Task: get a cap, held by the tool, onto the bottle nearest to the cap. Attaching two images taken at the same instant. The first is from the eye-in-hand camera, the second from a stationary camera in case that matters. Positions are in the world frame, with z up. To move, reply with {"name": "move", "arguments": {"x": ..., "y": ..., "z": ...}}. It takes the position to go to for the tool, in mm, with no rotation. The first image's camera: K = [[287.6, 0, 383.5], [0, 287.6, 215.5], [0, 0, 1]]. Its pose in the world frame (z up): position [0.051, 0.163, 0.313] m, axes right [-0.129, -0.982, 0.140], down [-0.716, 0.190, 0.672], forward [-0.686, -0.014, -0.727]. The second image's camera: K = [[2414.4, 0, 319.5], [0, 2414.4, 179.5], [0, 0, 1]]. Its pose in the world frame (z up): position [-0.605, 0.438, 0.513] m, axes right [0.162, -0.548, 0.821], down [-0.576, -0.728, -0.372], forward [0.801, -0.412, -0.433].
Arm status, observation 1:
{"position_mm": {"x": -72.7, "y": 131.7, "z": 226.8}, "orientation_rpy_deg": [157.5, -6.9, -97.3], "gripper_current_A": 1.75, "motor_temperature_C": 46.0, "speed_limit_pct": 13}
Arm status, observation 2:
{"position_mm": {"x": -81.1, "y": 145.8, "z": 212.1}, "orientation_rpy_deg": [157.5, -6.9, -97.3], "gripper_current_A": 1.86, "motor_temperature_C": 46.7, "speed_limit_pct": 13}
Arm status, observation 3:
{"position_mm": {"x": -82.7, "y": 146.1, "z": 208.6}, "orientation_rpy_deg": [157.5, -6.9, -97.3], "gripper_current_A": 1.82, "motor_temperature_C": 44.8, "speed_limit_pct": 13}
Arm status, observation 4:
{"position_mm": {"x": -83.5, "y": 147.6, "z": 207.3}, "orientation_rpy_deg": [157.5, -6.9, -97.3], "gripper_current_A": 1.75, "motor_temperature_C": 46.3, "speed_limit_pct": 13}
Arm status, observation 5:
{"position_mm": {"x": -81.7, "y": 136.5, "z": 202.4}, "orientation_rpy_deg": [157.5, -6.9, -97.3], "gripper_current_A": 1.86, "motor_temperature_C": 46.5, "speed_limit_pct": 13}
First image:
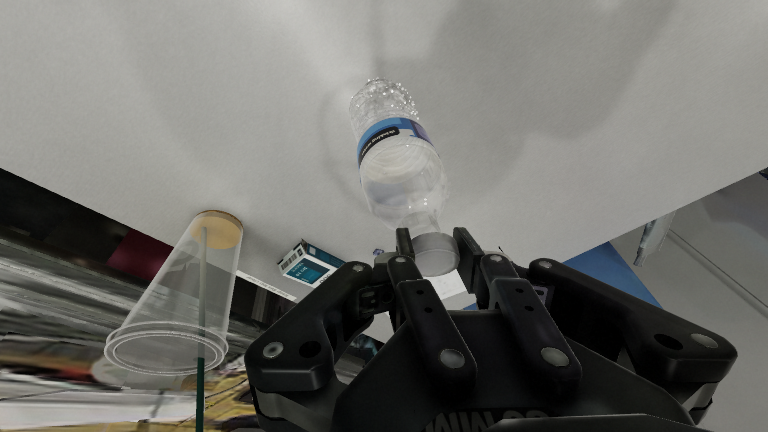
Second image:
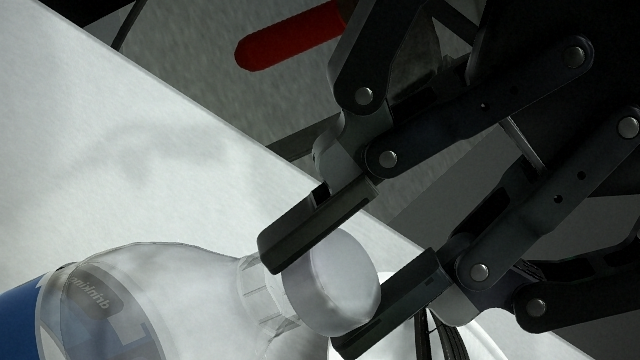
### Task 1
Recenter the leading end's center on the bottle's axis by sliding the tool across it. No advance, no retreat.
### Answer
{"name": "move", "arguments": {"x": -79.9, "y": 140.5, "z": 202.4}}

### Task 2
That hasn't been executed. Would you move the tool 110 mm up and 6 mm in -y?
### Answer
{"name": "move", "arguments": {"x": -81.7, "y": 130.5, "z": 312.4}}

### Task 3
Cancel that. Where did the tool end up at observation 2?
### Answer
{"x": -81.1, "y": 145.8, "z": 212.1}
